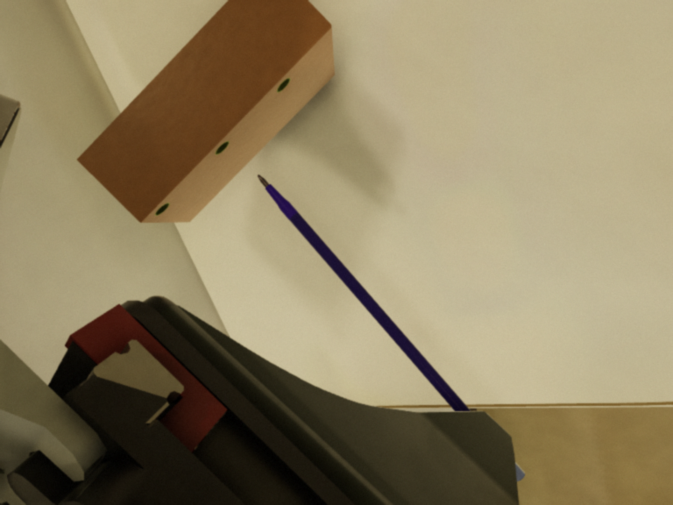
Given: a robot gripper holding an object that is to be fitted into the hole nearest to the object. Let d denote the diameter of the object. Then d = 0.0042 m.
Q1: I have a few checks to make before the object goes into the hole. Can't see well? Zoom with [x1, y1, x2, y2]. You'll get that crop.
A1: [200, 120, 330, 250]
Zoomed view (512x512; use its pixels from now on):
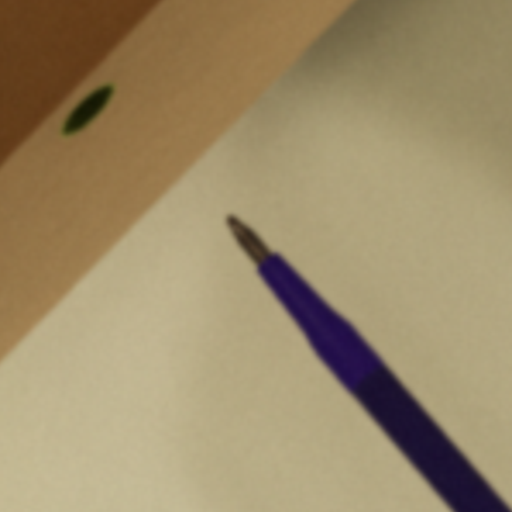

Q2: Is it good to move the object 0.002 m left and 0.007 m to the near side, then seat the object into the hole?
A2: No. Tilt the object's tail end 4 deg right and 8 deg to the far side, pivoting on its leading end. Then make that move, and guide it straight in.
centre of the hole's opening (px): [88, 110]
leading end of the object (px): [228, 217]
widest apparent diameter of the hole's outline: 68 px
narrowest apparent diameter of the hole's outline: 20 px
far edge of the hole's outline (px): [95, 116]
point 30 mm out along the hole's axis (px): [337, 364]
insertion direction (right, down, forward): [-0.70, -0.71, -0.04]
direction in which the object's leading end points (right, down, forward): [-0.65, -0.75, 0.11]
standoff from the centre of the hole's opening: 0.013 m
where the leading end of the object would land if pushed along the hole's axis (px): [123, 110]
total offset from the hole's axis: 0.008 m
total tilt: 9 deg
